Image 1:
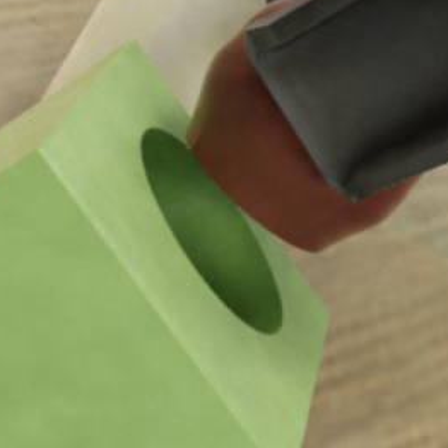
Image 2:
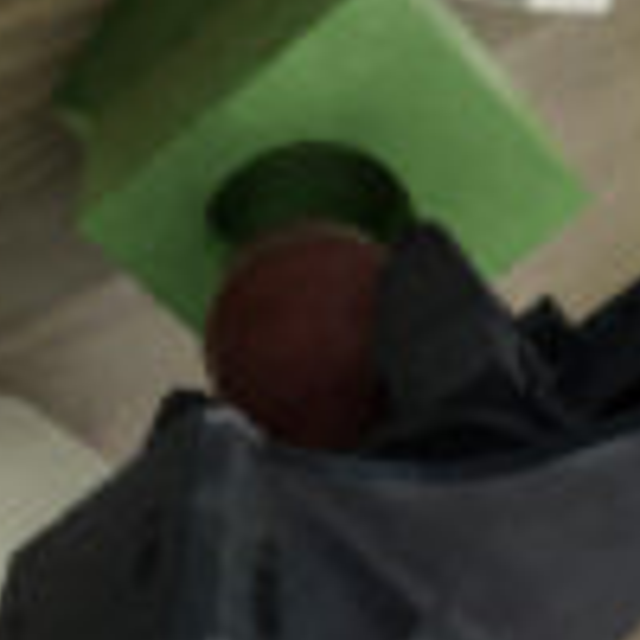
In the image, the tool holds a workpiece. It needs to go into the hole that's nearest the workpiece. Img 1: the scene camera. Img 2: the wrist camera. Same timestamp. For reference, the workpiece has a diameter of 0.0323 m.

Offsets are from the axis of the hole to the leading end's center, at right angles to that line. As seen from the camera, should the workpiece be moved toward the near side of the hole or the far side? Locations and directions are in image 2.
near

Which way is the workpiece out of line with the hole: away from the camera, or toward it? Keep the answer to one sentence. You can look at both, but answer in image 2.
It is out of line away from the camera.

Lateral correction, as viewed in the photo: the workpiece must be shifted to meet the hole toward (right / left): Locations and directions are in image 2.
Right

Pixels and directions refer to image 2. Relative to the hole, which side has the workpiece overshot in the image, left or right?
Left

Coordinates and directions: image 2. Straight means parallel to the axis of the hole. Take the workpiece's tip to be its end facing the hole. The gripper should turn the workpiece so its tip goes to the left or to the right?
So the tip goes to the right.

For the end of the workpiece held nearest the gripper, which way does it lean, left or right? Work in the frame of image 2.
right

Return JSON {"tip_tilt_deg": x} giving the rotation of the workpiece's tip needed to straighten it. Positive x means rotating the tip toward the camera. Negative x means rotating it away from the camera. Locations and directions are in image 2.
{"tip_tilt_deg": -13.6}

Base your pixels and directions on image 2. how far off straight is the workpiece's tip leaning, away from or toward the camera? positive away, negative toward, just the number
-13.6°
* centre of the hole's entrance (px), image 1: [214, 230]
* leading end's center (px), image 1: [256, 188]
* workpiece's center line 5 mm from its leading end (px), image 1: [280, 162]
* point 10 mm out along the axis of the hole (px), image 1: [273, 192]
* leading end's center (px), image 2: [298, 284]
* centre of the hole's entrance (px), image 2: [310, 239]
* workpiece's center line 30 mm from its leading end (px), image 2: [348, 439]
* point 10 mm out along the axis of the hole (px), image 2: [315, 272]
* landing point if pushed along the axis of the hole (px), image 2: [295, 259]
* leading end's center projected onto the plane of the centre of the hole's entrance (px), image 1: [213, 216]
